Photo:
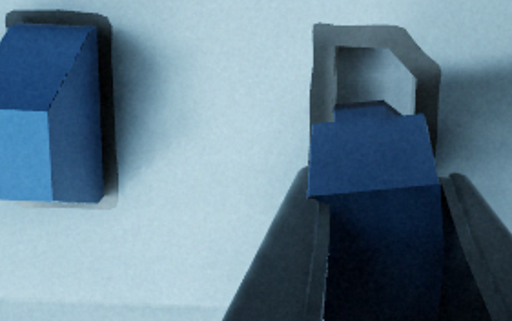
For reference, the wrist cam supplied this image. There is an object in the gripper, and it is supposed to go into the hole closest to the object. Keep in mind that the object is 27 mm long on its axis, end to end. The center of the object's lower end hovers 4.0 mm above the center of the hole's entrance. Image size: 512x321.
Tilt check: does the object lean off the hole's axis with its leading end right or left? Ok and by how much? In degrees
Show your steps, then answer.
Leading end at (373, 166)
20 mm back along its center line: (380, 253)
If it were straight, that would be at (372, 230)
The difference has a component of 8.3 px right
At about 10.17 px/mm, that's 8.3 / 10.17 = 0.8 mm
Its tail end leans asin(0.8 / 20) = 2° that way, so its leading end points left
Final answer: 2° left

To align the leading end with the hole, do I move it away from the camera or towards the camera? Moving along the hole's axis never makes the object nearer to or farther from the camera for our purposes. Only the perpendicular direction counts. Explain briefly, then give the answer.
Leading end at (373, 166), hole at (373, 122)
Gap along the axis ≈ 4.0 mm
Pushed straight in, it lands at (373, 155)
Its miss has a component of 32.9 px away from the camera
Scale that way ≈ 7.85 px/mm
Offset = 32.9 / 7.85 = 4.2 mm
Final answer: Towards

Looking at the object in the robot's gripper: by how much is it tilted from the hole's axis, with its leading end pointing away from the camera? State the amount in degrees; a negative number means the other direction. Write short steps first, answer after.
If it were straight, the object would be seen about 18° from end-on
It's seen about 26° from end-on
Its tail end leans 26 - 18 = 8° away from the camera, so its leading end points towards the camera
Final answer: -8

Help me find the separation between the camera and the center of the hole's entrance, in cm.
11.2 cm

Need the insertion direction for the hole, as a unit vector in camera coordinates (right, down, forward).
[-0.03, -0.29, 0.96]

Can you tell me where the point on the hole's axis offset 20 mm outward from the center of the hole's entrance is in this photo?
(371, 176)

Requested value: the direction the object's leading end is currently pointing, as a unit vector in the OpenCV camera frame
[-0.07, -0.41, 0.91]
